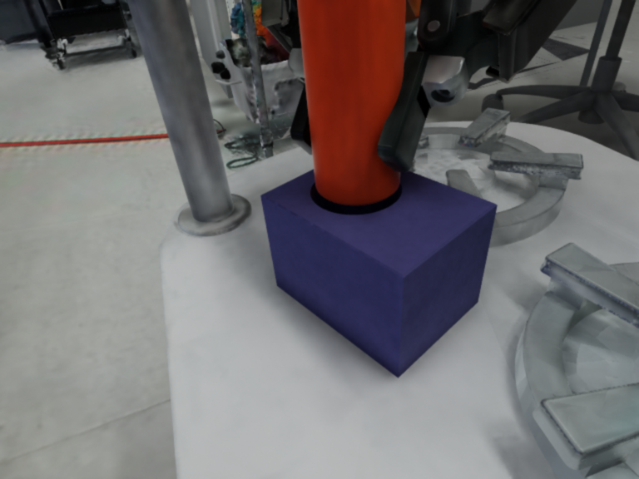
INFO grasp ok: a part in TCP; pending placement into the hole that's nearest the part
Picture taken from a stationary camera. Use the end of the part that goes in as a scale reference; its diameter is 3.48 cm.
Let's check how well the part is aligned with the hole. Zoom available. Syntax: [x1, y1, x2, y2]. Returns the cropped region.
[200, 0, 480, 280]
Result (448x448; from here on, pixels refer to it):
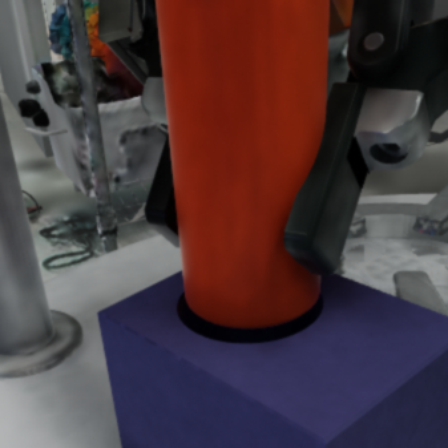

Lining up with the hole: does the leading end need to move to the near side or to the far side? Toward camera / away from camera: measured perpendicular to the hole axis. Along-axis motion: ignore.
Near side

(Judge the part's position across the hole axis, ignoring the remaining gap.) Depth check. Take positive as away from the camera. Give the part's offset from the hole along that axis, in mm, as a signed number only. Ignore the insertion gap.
+2.6

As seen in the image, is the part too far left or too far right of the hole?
Too far right

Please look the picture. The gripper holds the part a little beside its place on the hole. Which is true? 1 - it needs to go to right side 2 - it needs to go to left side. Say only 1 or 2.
2

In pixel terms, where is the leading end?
[252, 294]

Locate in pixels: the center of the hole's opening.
[249, 302]

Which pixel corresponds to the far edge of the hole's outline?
[248, 268]

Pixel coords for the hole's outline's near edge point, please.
[250, 343]

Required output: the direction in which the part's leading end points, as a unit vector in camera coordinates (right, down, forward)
[0.08, 0.79, 0.60]

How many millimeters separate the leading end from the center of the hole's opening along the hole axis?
0.9 mm

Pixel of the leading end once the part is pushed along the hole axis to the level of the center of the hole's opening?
[252, 297]
